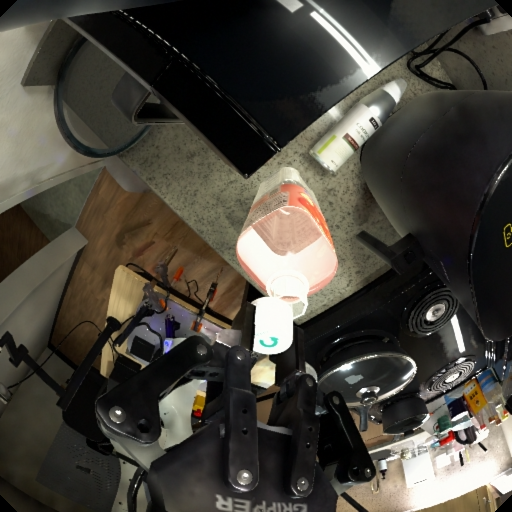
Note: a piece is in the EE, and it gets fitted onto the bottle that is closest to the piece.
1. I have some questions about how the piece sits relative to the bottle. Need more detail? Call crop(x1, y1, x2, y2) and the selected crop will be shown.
crop(220, 260, 340, 380)
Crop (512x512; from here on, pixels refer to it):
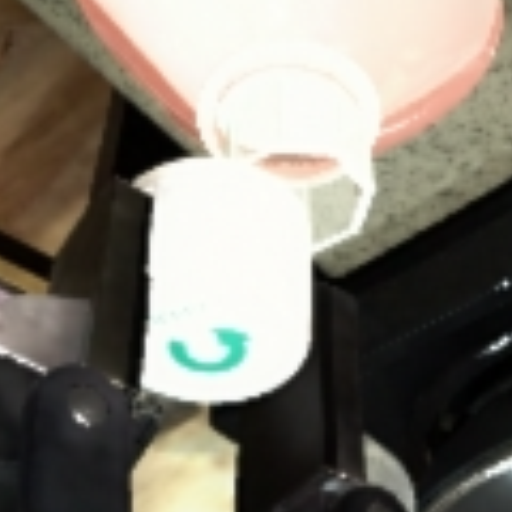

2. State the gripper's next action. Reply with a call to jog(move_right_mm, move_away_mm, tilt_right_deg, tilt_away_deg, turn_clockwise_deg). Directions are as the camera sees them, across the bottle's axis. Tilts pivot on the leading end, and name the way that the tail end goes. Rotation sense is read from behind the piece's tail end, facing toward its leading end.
jog(13.0, -2.1, 0, 1, 0)

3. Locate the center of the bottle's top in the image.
(295, 200)

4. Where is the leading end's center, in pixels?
(211, 232)

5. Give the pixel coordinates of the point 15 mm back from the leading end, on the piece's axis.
(205, 301)

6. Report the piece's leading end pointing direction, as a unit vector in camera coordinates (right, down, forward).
[0.10, -0.49, 0.87]

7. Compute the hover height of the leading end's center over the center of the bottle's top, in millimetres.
5.7

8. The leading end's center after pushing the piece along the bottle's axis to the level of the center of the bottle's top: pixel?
(214, 207)

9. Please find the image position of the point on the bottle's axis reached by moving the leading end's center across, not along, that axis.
(295, 225)
